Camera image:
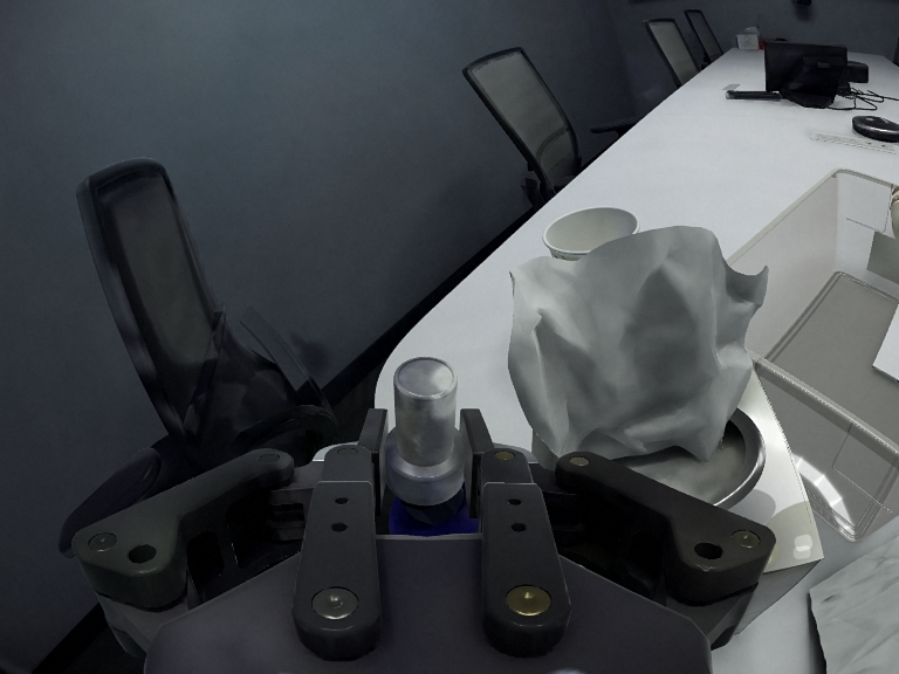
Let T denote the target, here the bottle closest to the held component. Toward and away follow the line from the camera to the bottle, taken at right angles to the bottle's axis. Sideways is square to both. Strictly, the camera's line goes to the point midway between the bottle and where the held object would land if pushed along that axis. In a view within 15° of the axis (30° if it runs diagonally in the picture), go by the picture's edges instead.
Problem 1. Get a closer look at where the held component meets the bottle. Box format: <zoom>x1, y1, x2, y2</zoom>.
<zoom>280, 340, 500, 560</zoom>
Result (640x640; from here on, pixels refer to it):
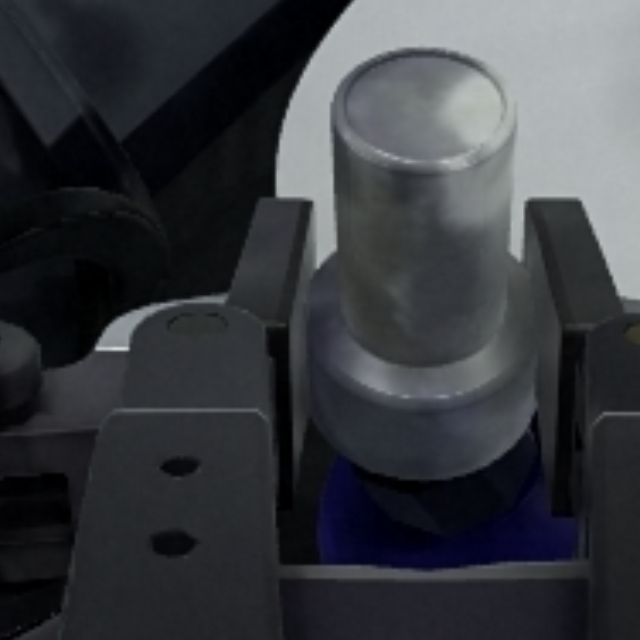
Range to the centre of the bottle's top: 15.8 cm
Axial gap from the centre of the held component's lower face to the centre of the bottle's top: 6.0 mm
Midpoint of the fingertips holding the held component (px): (420, 281)
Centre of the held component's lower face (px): (421, 383)
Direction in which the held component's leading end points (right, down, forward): [-0.05, 0.81, 0.59]
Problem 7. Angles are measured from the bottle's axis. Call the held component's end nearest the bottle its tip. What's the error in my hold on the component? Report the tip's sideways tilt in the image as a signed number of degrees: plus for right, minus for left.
-19.5°
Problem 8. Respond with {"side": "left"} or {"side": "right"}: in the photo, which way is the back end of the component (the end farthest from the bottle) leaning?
{"side": "right"}
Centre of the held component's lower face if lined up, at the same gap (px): (403, 391)
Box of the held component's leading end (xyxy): [304, 294, 538, 482]
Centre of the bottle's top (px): (422, 416)
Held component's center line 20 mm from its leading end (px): (422, 278)
